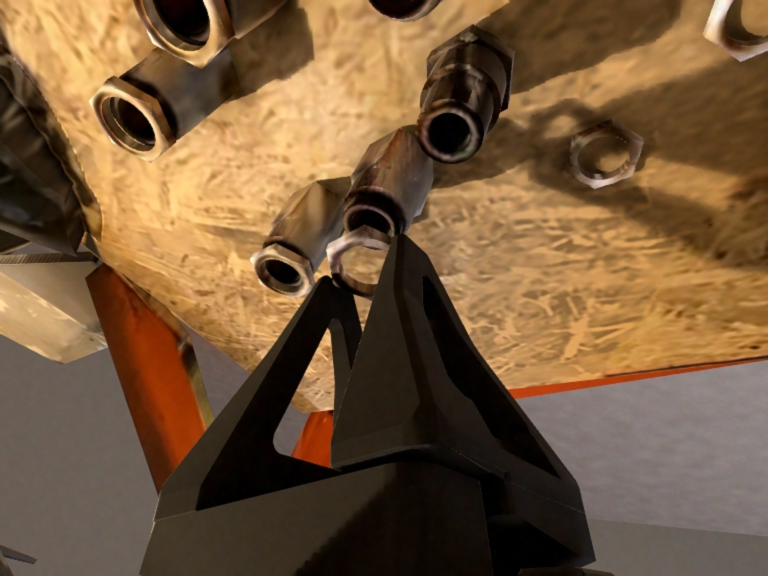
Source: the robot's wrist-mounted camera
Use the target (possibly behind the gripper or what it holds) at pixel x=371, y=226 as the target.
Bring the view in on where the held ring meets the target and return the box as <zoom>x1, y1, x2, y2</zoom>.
<zoom>290, 130, 470, 310</zoom>
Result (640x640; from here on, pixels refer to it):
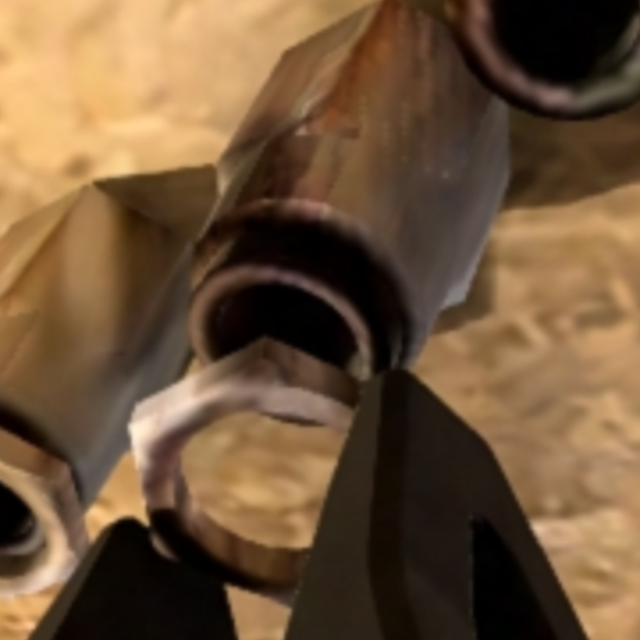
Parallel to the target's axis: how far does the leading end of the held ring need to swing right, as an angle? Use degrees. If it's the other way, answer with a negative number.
7
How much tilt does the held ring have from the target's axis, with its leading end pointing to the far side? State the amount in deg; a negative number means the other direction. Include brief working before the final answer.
Leading end at (283,469)
10 mm back along its center line: (268,541)
If it were straight, that would be at (249,546)
The difference has a component of 10.5 px to the near side
At about 7.41 px/mm, that's 10.5 / 7.41 = 1.4 mm
Its back end leans asin(1.4 / 10) = 8° that way, so its leading end points to the far side
=> 8
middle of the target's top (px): (288,344)
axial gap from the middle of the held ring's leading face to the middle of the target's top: 16.5 mm
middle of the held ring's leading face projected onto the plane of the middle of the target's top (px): (334,357)
